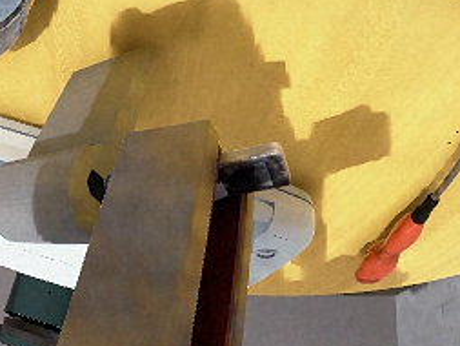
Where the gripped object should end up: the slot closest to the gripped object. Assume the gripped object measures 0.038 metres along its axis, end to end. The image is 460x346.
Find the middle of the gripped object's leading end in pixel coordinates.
(115, 193)
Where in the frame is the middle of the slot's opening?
(104, 193)
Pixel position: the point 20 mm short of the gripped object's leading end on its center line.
(200, 181)
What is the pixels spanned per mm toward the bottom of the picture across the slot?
4.2
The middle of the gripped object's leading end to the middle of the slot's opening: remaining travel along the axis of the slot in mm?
6.7 mm
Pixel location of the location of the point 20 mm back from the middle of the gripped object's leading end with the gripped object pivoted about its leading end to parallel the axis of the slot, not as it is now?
(196, 182)
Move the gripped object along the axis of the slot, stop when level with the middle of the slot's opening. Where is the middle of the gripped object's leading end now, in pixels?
(93, 196)
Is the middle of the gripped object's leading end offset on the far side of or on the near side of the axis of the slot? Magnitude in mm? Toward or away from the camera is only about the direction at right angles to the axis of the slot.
4.3 mm to the near side
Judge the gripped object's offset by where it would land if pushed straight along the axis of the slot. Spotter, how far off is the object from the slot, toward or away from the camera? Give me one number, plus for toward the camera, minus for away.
+4.3 mm
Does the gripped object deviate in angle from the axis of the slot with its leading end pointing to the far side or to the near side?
Near side
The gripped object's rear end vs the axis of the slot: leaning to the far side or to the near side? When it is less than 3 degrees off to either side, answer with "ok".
Far side
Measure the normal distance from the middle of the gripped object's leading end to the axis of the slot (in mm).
4.3
